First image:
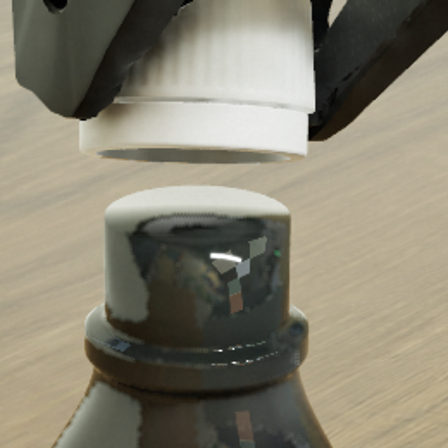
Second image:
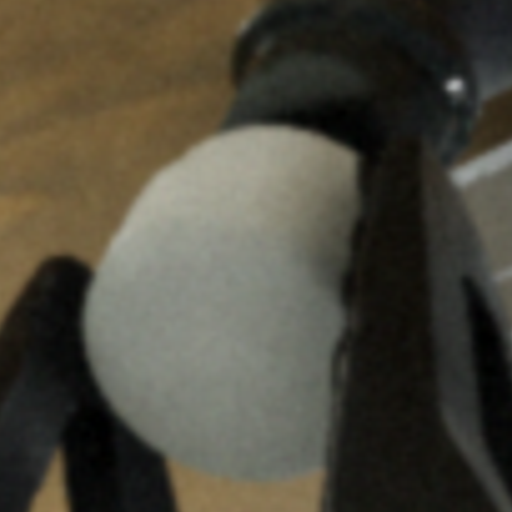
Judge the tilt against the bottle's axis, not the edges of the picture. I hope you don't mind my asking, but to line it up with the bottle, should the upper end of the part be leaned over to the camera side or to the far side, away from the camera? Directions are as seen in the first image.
Camera side
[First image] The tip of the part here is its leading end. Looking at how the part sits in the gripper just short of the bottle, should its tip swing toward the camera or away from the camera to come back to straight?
Its tip should swing 23° away from the camera.
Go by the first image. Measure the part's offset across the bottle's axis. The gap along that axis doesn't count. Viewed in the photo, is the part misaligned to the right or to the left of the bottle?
Left
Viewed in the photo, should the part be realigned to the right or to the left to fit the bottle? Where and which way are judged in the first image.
Right
